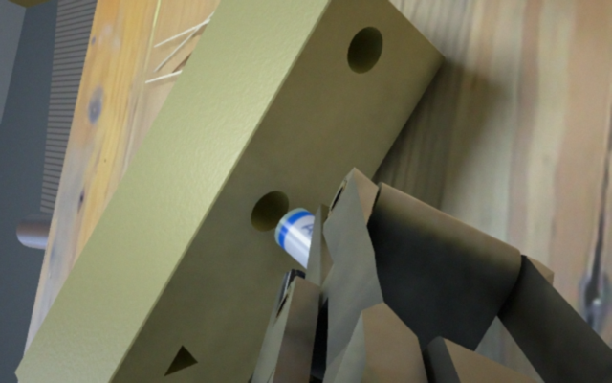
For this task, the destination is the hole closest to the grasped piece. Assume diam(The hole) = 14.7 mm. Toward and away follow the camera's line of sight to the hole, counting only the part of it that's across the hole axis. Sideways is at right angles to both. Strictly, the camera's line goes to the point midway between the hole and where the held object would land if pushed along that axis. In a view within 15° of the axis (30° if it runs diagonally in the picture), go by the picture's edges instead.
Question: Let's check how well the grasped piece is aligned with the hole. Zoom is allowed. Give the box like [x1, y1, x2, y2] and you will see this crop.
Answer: [210, 170, 310, 270]
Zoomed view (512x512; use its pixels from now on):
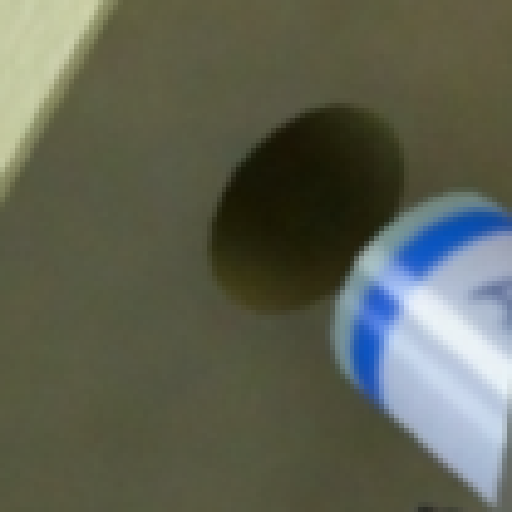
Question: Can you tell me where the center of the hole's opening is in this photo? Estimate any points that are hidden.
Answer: [308, 210]
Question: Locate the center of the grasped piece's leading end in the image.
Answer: [420, 289]
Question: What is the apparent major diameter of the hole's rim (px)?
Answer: 237 px
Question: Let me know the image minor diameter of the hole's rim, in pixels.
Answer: 160 px
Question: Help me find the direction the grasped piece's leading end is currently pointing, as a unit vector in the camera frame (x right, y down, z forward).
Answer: [-0.61, -0.46, 0.65]
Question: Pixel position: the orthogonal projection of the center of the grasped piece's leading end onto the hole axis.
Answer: [387, 276]
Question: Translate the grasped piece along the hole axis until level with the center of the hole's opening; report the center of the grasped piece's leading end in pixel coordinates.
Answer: [341, 224]
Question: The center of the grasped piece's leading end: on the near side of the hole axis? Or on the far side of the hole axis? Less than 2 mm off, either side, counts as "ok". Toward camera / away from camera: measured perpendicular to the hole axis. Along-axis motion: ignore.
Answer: far side
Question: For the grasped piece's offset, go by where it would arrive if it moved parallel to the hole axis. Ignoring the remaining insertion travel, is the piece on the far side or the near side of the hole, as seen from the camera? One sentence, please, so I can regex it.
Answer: It is on the far side.
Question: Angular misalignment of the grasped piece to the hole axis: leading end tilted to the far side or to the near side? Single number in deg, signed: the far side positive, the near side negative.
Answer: -0.7
